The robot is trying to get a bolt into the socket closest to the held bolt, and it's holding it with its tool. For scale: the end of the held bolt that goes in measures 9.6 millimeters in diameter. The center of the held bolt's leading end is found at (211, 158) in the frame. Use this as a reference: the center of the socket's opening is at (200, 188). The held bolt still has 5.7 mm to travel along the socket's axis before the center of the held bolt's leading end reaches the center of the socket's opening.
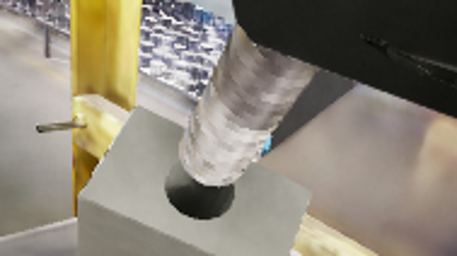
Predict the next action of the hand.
Tilt the bolt's back end 4.2° to the left and 2.1° further from the camera, pivoting on its leading end. Shift the bolt 2.1 mm nearer to the camera. Then guide it straight in.
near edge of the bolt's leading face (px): (199, 185)
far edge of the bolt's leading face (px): (221, 132)
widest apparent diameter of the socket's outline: 73 px
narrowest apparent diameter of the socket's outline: 60 px
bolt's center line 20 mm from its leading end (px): (256, 82)
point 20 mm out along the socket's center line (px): (231, 114)
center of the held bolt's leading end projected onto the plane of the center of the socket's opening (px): (203, 176)
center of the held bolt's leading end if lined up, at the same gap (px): (208, 170)
